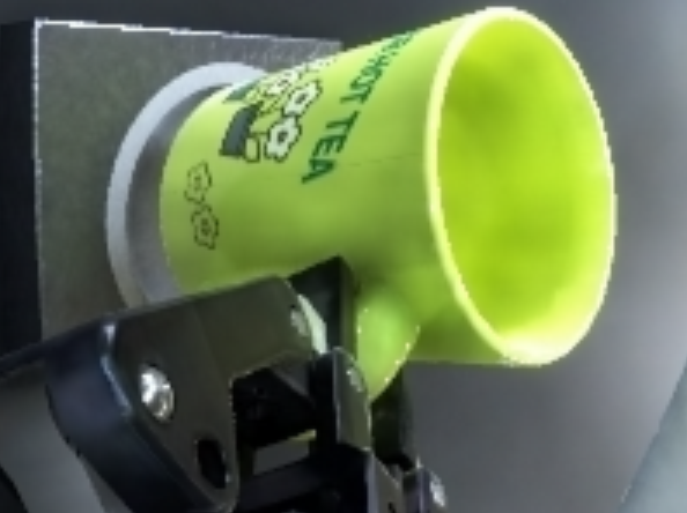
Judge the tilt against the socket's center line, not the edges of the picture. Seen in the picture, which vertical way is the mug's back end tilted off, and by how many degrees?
Up, 9°

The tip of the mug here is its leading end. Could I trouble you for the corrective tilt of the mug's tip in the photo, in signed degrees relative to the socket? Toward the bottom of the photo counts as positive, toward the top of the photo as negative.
-9°

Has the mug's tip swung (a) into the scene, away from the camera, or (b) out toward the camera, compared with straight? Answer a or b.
a

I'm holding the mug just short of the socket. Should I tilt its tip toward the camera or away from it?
Toward the camera.
